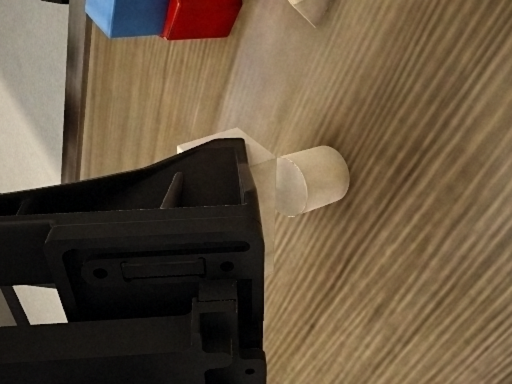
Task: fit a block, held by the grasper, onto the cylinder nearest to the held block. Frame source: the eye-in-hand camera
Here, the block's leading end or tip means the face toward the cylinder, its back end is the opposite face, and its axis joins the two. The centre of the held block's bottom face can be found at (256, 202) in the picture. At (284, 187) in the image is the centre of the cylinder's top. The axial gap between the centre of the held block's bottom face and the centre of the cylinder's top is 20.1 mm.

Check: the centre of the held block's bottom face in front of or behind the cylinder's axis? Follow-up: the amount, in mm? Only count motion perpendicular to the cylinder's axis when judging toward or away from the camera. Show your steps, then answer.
Leading end at (256, 202), cylinder at (284, 187)
Gap along the axis ≈ 20.1 mm
Pushed straight on, it lands at (289, 191)
Its miss has a component of 3.3 px toward the viewer
Scale that way ≈ 1.43 px/mm
Offset = 3.3 / 1.43 = 2.3 mm
Final answer: 2.3 mm in front

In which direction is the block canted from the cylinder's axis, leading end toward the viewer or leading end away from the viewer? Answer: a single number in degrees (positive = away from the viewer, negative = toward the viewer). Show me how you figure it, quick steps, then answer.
If it were straight, the block would be seen about 52° from end-on
It's seen about 64° from end-on
Its back end leans 64 - 52 = 12° away from the viewer, so its leading end points toward the viewer
Final answer: -12

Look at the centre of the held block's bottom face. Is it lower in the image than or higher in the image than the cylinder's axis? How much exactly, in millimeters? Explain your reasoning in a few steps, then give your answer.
Leading end at (256, 202), cylinder at (284, 187)
Gap along the axis ≈ 20.1 mm
Pushed straight on, it lands at (289, 191)
Its miss has a component of 5.5 px toward the bottom of the picture
Scale that way ≈ 2.16 px/mm
Offset = 5.5 / 2.16 = 2.5 mm
Final answer: 2.5 mm lower

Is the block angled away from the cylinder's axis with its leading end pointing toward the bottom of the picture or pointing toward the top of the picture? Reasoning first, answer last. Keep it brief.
Leading end at (256, 202)
10 mm back along its center line: (236, 210)
If it were straight, that would be at (238, 208)
The difference has a component of 1.1 px toward the bottom of the picture
At about 2.35 px/mm, that's 1.1 / 2.35 = 0.5 mm
Its back end leans asin(0.5 / 10) = 3° that way, so its leading end points toward the top of the picture
Final answer: up
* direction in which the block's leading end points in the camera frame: [0.84, -0.32, 0.44]
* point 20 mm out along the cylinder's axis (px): (251, 198)
